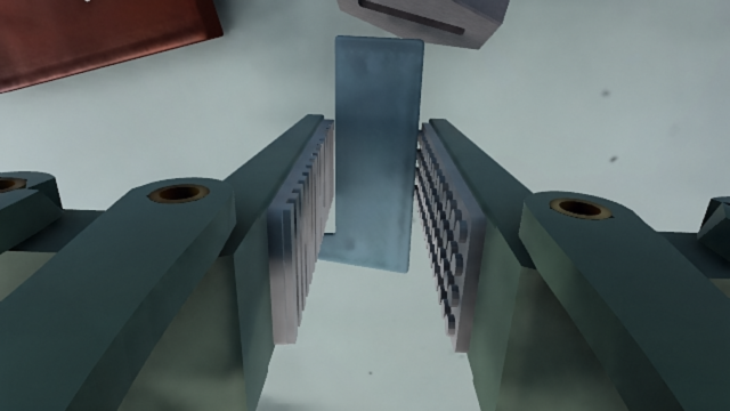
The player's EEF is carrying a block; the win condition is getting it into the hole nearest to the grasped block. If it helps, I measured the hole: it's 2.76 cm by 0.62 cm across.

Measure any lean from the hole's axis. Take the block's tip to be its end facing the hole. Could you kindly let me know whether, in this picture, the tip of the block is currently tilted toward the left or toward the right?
The tip is tilted toward the left.
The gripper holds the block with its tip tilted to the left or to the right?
The tip is tilted to the left.
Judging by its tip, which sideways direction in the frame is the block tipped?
Left
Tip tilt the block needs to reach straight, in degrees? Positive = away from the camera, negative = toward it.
+13.3°
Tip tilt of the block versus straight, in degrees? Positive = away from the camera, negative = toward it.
-13.3°
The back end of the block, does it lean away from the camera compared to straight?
Yes
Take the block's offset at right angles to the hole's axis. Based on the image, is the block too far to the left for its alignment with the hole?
Yes
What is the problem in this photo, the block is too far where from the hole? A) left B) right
A
